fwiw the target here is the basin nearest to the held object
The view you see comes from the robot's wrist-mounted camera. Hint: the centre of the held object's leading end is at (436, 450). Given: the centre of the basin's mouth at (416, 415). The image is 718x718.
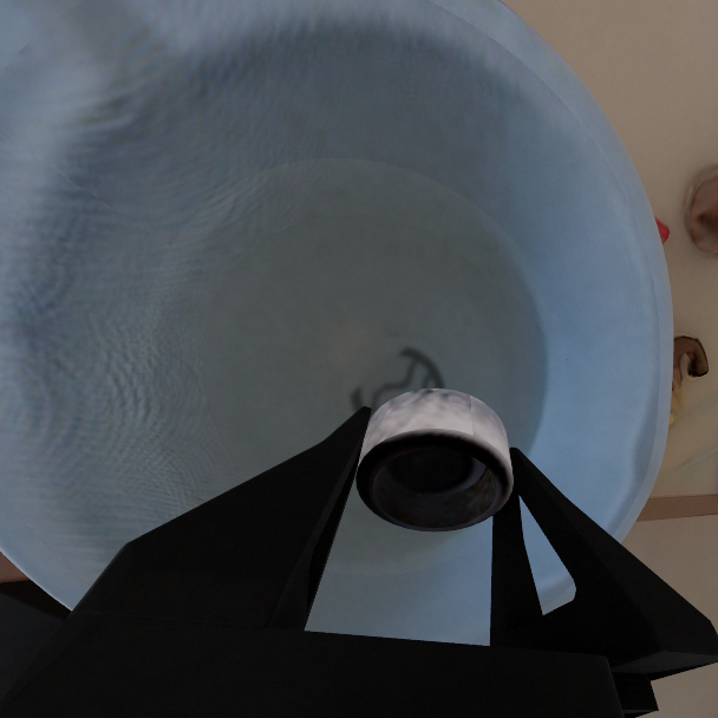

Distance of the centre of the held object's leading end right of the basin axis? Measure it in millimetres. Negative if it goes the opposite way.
3.4

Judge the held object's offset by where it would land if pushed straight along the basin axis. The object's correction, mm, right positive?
-3.4 mm

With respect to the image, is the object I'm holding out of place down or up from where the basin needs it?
down

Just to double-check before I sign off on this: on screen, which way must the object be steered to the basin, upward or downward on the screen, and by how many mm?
Upward, 10.3 mm

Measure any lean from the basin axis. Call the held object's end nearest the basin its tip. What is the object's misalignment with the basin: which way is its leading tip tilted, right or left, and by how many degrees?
Right, 15 degrees

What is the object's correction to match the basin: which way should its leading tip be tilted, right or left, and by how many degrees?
Left, 15 degrees

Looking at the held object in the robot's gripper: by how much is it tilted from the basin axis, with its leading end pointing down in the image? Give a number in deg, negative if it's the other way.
-26

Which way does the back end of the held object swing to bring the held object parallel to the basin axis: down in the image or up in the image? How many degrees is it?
26° up
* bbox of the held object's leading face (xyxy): [364, 388, 506, 494]
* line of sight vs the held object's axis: 43°
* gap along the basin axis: 20.4 mm
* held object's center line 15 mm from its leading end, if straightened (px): (447, 461)
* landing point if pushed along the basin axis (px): (424, 438)
